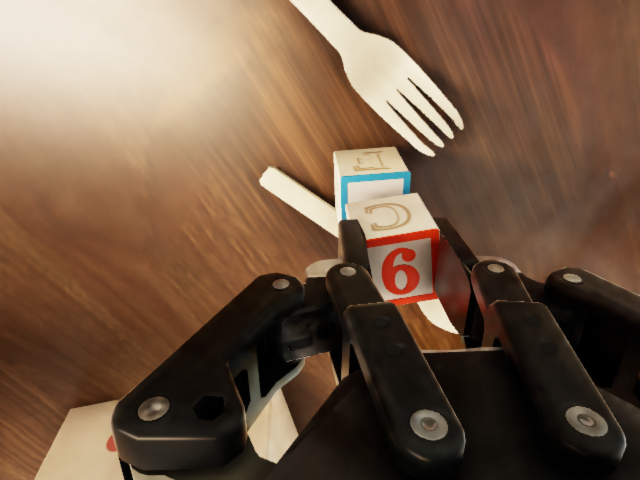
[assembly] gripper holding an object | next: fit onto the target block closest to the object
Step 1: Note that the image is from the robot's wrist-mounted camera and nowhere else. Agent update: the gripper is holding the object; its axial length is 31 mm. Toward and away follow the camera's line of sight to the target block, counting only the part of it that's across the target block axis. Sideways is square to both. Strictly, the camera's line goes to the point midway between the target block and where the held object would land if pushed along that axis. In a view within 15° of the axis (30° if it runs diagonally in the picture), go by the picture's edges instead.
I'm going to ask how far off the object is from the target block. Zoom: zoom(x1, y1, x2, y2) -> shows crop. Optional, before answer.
zoom(300, 100, 460, 260)
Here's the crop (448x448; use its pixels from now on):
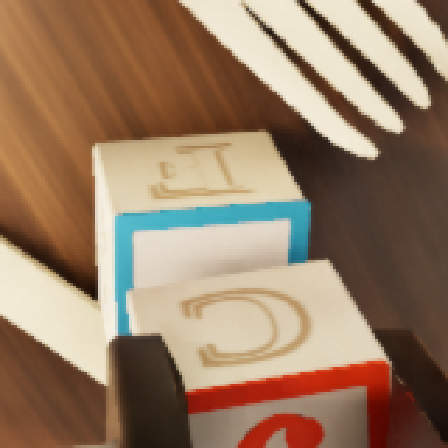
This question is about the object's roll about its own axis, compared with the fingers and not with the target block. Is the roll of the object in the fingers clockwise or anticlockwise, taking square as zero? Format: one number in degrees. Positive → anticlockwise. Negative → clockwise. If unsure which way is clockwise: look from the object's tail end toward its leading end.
9
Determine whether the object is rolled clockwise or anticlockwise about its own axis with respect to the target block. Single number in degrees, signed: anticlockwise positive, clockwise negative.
5
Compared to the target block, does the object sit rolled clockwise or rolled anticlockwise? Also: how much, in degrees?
anticlockwise, 5 degrees
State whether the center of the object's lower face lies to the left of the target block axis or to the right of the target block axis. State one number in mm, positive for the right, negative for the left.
0.4
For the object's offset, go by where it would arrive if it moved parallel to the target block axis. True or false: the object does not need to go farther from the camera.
True
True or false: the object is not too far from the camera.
False
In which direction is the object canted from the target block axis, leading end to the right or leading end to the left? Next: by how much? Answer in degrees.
right, 1 degree
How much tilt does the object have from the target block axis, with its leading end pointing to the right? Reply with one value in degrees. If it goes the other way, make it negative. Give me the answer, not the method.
1
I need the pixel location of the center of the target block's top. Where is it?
(209, 296)
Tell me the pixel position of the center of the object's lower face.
(235, 364)
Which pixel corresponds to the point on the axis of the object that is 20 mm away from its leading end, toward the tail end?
(259, 438)
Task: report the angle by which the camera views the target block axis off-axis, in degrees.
27 degrees
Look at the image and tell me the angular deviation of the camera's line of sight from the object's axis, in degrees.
31 degrees
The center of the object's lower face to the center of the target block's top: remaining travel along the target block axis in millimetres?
10.5 mm
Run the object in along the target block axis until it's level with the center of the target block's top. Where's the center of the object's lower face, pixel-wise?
(224, 331)
